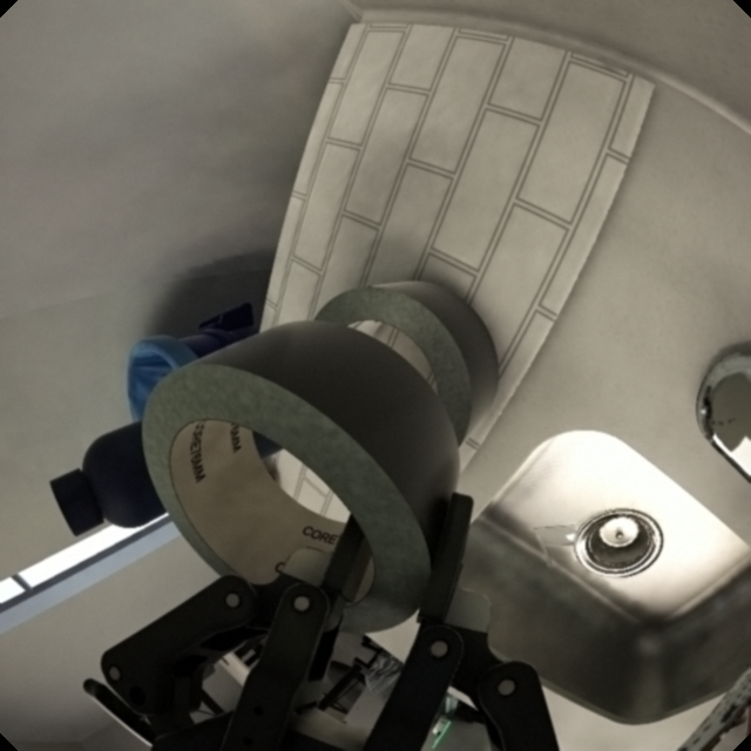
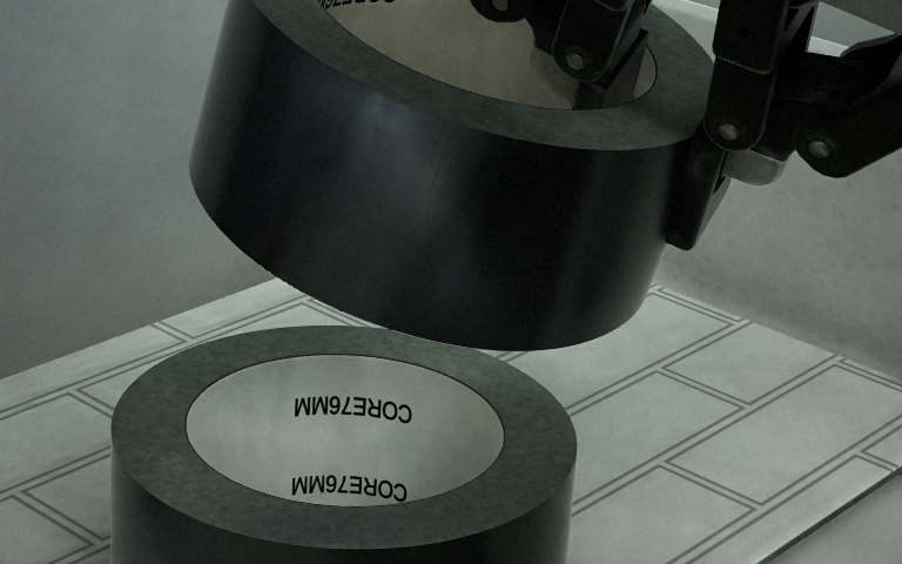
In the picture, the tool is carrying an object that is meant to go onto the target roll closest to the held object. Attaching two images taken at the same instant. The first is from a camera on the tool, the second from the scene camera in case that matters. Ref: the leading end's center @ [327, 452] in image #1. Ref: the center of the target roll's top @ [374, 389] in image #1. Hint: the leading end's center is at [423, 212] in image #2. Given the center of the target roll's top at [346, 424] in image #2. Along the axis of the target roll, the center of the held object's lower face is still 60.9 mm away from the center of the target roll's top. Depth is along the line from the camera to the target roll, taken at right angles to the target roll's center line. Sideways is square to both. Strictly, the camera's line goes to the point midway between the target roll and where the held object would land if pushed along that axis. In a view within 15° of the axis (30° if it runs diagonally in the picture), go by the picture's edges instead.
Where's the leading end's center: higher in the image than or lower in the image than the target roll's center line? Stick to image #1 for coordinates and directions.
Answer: lower
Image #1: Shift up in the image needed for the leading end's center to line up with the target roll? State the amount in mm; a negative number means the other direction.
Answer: 14.2
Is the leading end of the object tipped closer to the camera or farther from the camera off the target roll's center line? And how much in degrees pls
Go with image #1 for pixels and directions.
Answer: 10° farther
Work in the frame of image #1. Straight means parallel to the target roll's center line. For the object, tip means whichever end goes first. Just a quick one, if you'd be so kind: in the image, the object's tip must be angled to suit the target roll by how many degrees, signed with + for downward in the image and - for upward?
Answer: +10°
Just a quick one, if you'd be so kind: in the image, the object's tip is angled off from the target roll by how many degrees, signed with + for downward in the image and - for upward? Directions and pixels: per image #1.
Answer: -10°
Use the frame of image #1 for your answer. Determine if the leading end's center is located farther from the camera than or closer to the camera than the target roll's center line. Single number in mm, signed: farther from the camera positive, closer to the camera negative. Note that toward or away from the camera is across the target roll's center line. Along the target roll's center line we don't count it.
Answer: -11.4
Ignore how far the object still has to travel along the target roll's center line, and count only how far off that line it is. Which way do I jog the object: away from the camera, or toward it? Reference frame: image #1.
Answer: away
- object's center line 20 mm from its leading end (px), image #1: [303, 480]
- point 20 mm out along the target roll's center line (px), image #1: [352, 401]
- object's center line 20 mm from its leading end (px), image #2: [448, 136]
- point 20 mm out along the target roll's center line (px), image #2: [349, 351]
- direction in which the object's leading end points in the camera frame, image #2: [-0.28, 0.83, 0.49]
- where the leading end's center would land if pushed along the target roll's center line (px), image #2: [408, 447]
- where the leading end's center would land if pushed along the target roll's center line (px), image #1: [402, 403]
